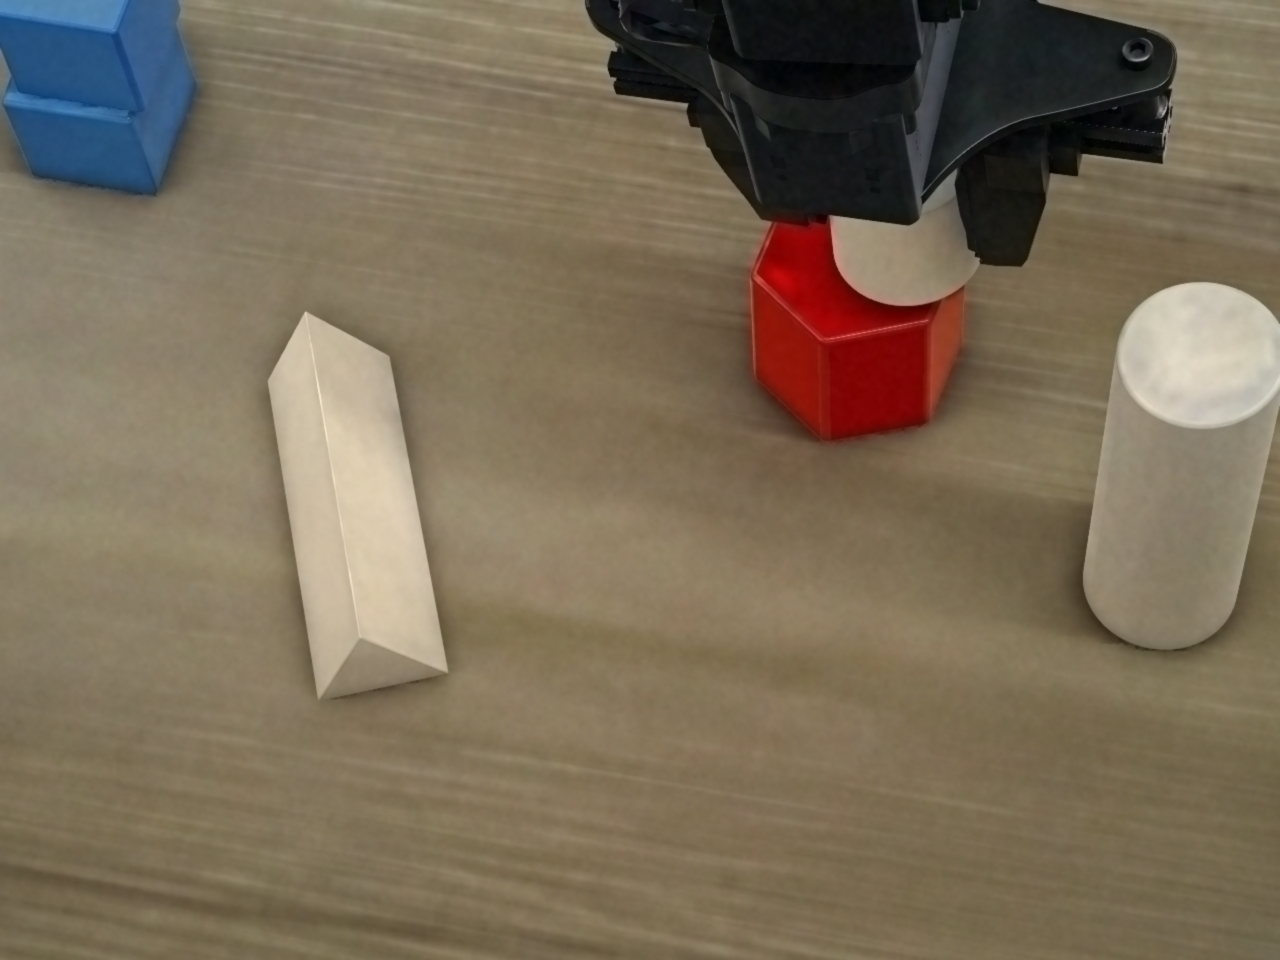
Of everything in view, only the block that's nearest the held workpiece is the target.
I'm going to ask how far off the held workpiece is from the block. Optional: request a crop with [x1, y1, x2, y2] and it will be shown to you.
[590, 0, 1180, 590]
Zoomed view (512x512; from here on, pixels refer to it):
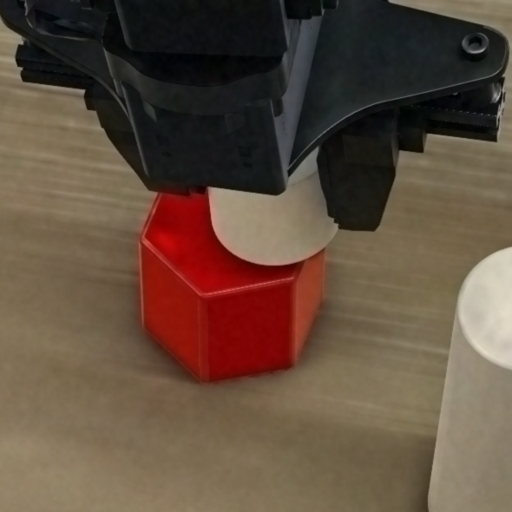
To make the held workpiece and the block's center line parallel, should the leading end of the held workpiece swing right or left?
Left
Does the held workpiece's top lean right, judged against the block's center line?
No
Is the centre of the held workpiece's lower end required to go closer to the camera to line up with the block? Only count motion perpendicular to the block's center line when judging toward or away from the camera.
No
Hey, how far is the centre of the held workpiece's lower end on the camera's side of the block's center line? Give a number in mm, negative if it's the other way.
2
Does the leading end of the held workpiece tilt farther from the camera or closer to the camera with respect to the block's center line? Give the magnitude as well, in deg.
Closer, 4.3°
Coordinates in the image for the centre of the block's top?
(232, 220)
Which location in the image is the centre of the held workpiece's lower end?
(276, 213)
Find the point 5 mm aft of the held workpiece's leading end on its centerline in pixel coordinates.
(275, 200)
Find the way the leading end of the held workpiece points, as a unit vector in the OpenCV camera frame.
[0.13, 0.54, 0.83]
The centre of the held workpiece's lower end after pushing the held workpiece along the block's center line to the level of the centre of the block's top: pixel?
(276, 227)
